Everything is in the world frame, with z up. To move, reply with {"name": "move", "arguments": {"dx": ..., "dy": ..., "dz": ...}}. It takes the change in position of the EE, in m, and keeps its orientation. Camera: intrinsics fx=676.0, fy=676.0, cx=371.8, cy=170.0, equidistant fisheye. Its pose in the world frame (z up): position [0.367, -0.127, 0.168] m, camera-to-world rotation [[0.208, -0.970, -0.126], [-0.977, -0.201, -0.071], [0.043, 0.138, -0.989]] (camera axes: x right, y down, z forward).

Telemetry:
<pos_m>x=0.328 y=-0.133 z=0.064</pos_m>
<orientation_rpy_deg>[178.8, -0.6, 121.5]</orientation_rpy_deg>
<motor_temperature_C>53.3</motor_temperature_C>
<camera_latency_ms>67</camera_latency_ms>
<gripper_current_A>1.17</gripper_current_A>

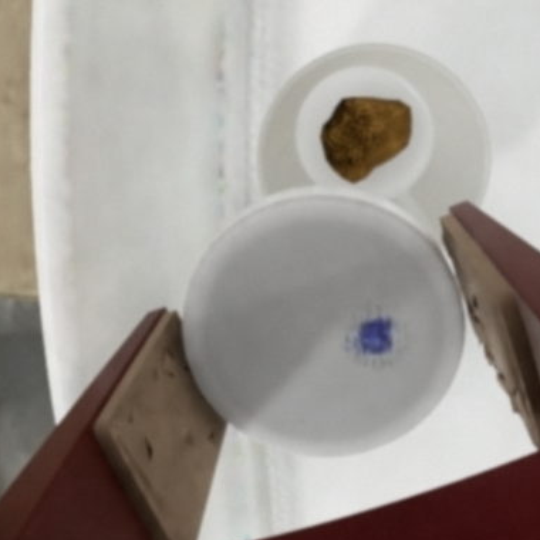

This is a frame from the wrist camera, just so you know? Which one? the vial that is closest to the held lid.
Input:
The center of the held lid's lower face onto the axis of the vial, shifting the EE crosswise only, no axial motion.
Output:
{"name": "move", "arguments": {"dx": 0.025, "dy": -0.003, "dz": 0.000}}
